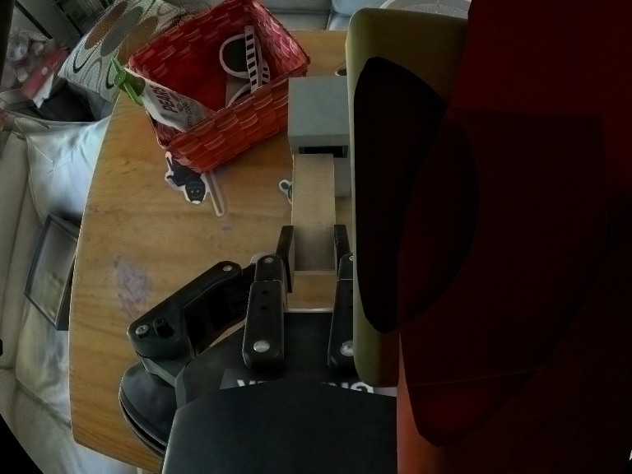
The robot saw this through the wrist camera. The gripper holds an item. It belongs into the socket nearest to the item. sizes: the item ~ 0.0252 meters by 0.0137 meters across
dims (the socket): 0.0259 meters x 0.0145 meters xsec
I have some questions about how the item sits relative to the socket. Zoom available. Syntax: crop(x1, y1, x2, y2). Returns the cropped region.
crop(190, 90, 420, 320)
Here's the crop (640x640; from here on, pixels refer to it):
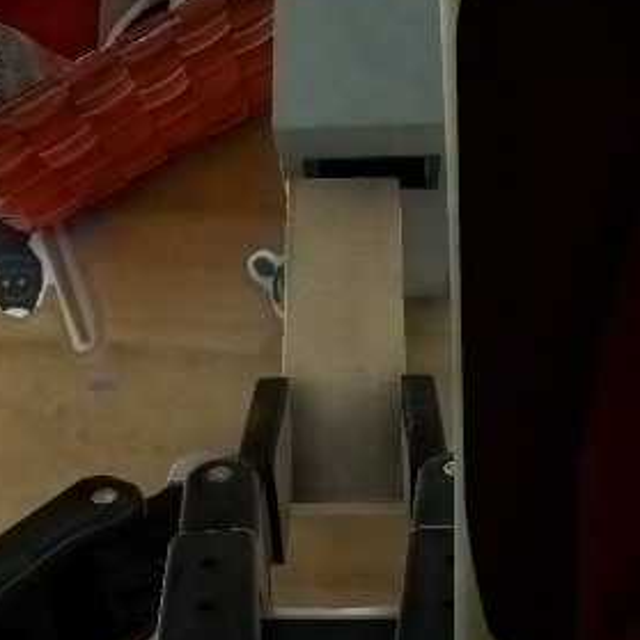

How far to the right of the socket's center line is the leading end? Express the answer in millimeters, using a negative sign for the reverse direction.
-6.7

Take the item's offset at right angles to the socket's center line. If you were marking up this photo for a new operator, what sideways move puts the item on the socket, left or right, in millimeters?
Right, 6.7 mm

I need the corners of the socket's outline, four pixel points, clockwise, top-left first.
(314, 161), (429, 157), (426, 187), (318, 190)

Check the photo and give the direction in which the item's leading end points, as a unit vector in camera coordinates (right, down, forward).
[-0.01, -0.95, 0.30]

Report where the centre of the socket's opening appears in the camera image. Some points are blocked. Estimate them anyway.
(372, 174)

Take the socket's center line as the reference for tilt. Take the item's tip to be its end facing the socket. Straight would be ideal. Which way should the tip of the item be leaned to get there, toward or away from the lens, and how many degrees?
Toward the lens, 4°

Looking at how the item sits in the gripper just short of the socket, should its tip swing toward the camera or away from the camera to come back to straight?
Its tip should swing 4° toward the camera.

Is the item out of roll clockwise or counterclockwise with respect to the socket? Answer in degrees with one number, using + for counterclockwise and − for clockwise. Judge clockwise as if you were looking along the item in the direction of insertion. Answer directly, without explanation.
-2

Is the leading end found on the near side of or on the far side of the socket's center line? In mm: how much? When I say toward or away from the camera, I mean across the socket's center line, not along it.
1.5 mm to the far side

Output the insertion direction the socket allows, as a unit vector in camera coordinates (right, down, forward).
[-0.03, -0.97, 0.23]

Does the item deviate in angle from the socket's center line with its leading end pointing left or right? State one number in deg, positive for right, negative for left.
1

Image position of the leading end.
(343, 192)

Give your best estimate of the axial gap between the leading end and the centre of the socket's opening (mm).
3.9
